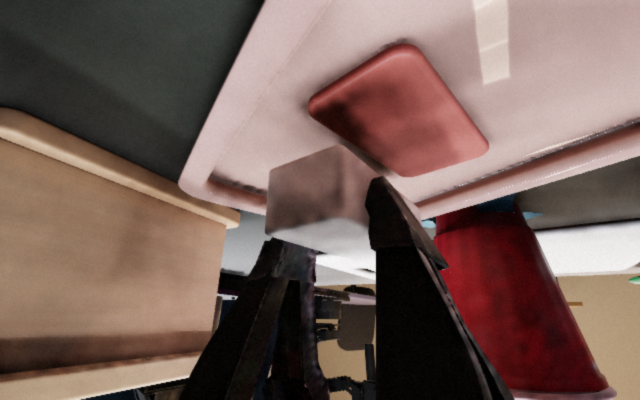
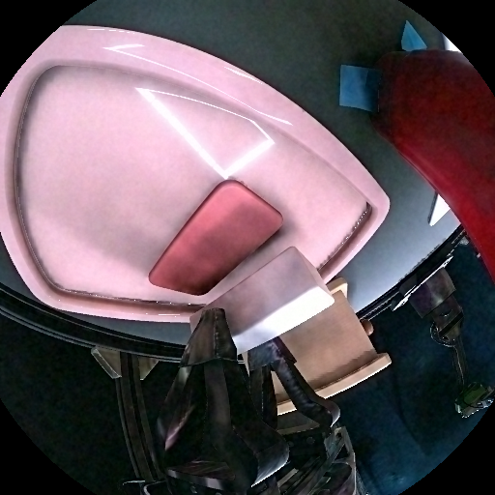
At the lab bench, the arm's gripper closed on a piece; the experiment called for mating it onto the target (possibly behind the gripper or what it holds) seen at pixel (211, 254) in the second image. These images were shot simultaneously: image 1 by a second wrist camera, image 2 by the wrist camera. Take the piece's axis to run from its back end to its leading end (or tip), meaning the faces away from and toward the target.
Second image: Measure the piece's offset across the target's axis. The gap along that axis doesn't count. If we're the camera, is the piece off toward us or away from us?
away from us
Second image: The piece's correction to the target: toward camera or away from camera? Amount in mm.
Toward camera, 20.1 mm.
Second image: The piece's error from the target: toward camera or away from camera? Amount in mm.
Away from camera, 20.1 mm.
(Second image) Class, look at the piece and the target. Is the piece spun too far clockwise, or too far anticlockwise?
clockwise
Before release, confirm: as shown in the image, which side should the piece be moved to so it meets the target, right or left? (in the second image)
Left
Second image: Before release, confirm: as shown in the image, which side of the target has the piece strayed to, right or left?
Right
